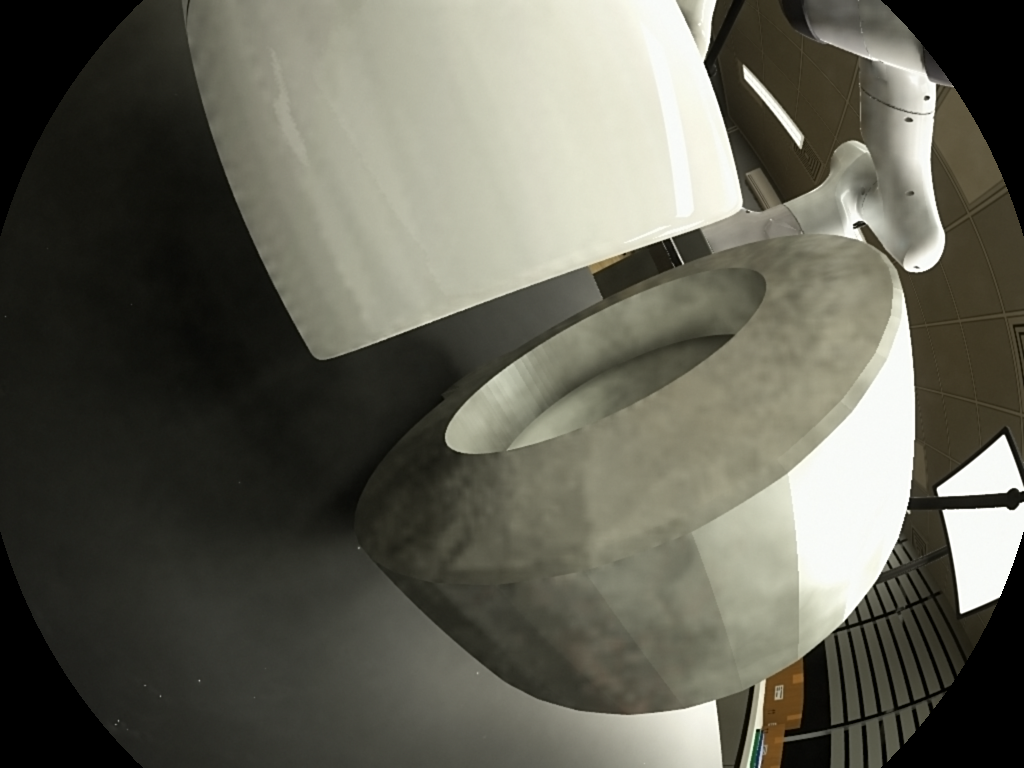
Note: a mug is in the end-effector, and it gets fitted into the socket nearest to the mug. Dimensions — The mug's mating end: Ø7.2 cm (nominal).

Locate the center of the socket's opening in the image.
(595, 343)
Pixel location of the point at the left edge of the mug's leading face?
(344, 340)
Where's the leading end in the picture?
(522, 266)
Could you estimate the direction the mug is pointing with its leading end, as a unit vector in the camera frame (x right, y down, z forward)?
[0.35, 0.88, 0.33]
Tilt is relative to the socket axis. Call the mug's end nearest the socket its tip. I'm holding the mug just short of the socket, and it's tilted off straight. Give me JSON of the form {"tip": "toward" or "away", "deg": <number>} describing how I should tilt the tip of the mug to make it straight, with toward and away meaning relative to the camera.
{"tip": "toward", "deg": 5.2}
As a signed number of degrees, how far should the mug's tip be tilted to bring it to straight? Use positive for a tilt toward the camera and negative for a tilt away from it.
+5.2°
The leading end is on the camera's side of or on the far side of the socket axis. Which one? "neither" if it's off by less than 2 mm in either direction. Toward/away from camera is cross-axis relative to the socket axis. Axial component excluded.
Camera's side
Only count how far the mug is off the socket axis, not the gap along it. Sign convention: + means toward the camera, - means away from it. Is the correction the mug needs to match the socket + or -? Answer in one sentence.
The correction is -.
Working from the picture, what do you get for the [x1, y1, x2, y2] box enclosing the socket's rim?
[446, 268, 766, 453]
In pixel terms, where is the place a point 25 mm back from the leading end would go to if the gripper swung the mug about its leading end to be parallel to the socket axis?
(446, 144)
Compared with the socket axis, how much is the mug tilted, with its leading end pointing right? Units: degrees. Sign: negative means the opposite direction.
-10.2
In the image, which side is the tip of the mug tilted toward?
Left
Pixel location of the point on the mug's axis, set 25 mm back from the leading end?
(467, 128)
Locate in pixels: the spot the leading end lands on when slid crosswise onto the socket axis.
(548, 257)
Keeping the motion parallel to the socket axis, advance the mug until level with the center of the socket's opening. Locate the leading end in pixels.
(585, 378)
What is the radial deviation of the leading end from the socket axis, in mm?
20.2
